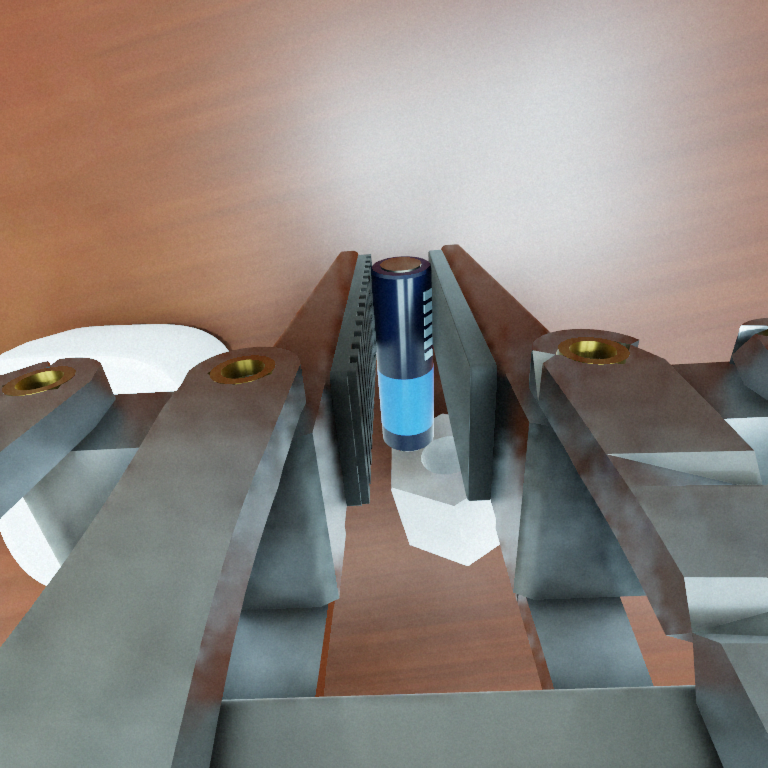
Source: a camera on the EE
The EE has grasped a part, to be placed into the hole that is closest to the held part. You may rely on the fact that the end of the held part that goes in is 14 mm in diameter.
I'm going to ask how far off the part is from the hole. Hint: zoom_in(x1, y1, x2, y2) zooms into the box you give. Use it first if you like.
zoom_in(260, 260, 520, 520)
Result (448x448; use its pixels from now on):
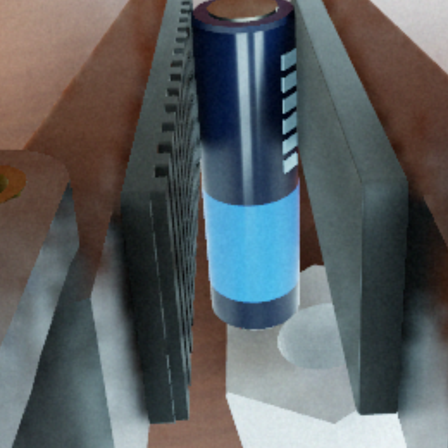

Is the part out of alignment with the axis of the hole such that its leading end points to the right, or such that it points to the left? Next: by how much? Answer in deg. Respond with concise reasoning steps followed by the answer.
Leading end at (255, 310)
50 mm back along its center line: (242, 7)
If it were straight, that would be at (175, 22)
The difference has a component of 68.5 px to the right
At about 7.85 px/mm, that's 68.5 / 7.85 = 8.7 mm
Its rear end leans asin(8.7 / 50) = 10° that way, so its leading end points to the left
So: Left, 10°

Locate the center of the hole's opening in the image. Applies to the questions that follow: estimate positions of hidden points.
(323, 335)

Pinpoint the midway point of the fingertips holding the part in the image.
(244, 62)

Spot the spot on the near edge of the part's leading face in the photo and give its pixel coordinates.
(261, 337)

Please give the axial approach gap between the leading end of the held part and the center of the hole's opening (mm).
7.9 mm

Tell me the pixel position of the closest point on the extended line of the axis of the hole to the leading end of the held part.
(315, 299)

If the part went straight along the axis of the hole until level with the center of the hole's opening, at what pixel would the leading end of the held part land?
(265, 345)
